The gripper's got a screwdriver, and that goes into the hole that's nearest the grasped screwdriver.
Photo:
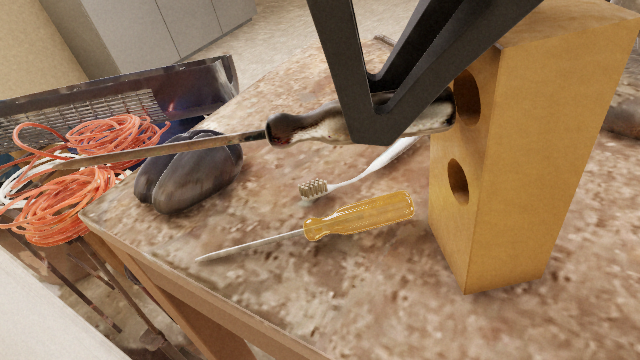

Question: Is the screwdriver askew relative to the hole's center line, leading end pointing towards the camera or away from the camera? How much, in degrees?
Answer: Towards, 6°
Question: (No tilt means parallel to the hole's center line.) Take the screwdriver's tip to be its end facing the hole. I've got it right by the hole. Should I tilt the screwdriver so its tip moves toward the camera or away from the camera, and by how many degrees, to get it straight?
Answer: Tip away from the camera, 6°
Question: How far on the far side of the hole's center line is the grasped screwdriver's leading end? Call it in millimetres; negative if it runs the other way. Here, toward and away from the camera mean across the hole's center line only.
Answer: 5.8
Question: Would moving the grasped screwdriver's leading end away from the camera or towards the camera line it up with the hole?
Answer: Towards
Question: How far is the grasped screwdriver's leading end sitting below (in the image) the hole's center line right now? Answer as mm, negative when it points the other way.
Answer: 1.7
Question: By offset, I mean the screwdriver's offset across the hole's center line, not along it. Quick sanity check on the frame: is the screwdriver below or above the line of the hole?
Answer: Below
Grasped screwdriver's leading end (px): (454, 106)
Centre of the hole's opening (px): (466, 98)
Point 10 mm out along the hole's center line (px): (437, 105)
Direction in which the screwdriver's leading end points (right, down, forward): [0.99, -0.13, -0.11]
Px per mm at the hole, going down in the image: 2.9
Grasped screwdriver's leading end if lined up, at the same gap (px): (459, 100)
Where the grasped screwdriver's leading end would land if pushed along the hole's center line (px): (460, 104)
